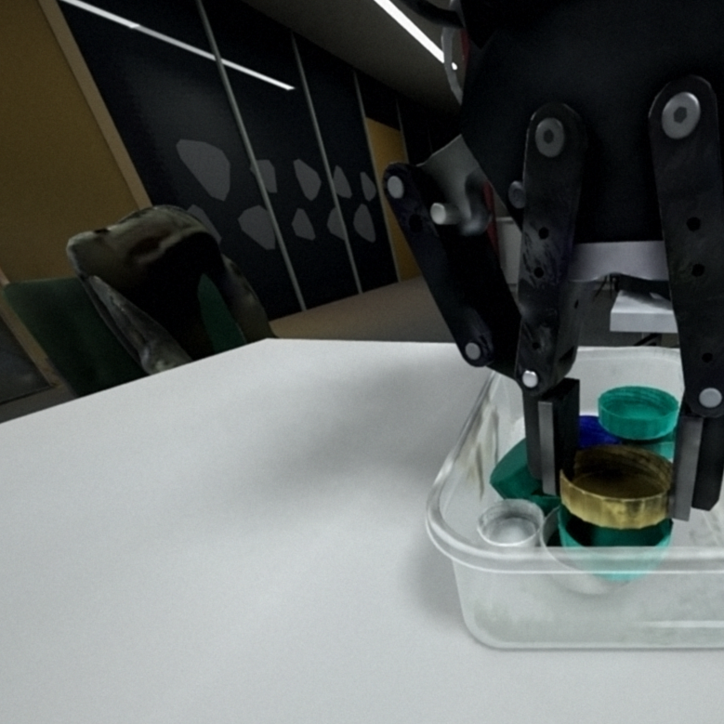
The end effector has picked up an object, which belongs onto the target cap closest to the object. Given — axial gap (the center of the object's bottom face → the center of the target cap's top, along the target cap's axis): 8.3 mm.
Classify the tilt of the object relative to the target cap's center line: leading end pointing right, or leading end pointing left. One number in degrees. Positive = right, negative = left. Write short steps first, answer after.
Leading end at [615, 496]
10 mm back along its center line: [617, 471]
If it were straight, that would be at [616, 473]
The difference has a component of 0.5 px right
At about 2.98 px/mm, that's 0.5 / 2.98 = 0.2 mm
Its tail end leans asin(0.2 / 10) = 1° that way, so its leading end points left
=> -1
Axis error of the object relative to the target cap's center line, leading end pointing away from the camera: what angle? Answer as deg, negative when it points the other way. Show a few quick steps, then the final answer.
If it were straight, the object would be seen about 51° from end-on
It's seen about 58° from end-on
Its tail end leans 58 - 51 = 7° away from the camera, so its leading end points toward the camera
=> -7
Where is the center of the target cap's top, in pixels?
[615, 514]
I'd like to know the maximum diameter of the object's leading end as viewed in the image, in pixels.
115
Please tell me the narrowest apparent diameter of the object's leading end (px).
61
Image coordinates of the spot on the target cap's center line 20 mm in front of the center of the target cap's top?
[617, 468]
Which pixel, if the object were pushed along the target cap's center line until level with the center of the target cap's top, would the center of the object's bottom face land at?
[614, 514]
